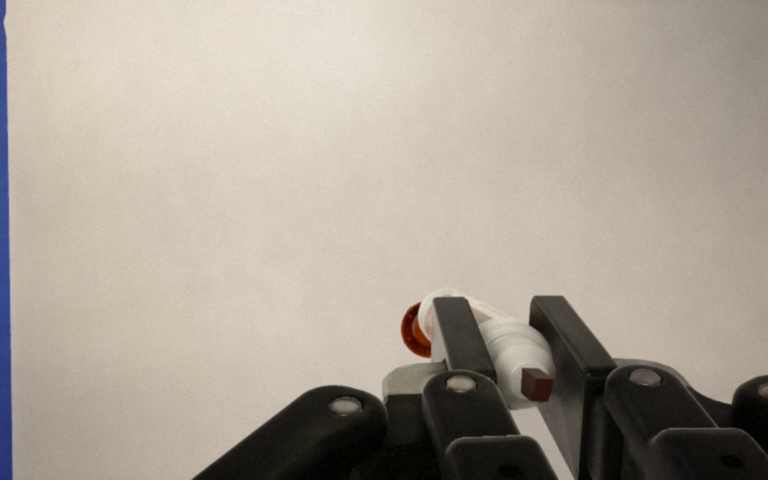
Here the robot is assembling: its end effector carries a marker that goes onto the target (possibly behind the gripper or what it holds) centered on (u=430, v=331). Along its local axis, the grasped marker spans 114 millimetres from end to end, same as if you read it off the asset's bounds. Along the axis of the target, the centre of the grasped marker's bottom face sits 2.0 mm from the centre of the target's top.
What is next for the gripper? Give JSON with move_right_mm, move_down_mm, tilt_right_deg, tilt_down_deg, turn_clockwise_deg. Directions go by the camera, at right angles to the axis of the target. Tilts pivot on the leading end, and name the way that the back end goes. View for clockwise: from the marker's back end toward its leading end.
{"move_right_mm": -4.7, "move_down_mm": 4.6, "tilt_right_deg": -4, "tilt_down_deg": -1, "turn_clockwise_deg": 0}
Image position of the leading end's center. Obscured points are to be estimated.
(446, 316)
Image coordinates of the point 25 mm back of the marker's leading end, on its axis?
(459, 326)
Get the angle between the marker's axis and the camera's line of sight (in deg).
10
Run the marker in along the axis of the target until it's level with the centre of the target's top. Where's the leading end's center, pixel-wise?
(445, 315)
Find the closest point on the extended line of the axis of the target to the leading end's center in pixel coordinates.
(431, 331)
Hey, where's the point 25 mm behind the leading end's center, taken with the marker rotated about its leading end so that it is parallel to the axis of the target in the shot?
(453, 324)
